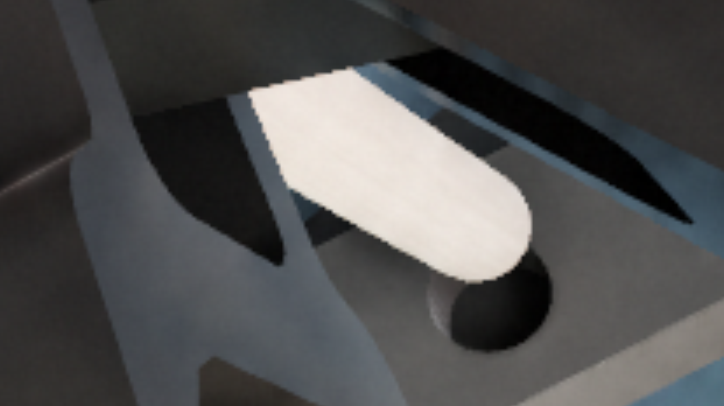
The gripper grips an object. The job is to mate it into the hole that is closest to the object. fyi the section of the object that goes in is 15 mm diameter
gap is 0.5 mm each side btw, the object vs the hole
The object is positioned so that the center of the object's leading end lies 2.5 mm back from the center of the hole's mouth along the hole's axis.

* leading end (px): (481,229)
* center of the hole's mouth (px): (489,291)
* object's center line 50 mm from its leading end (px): (331,121)
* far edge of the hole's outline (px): (458,241)
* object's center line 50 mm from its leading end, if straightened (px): (376,52)
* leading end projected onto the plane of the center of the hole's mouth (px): (486,236)
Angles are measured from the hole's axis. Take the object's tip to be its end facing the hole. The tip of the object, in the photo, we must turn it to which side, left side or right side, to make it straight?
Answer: left
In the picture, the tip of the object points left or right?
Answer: right
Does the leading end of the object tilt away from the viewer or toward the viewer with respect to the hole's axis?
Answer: away
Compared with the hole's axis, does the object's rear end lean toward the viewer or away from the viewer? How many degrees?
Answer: toward, 4.8°
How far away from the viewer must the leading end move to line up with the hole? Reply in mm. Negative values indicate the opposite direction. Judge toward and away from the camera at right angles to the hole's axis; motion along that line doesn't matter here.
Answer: -6.8
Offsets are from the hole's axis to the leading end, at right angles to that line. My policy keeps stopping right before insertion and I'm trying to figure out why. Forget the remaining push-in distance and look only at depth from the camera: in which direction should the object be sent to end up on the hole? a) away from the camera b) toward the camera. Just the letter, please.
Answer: b
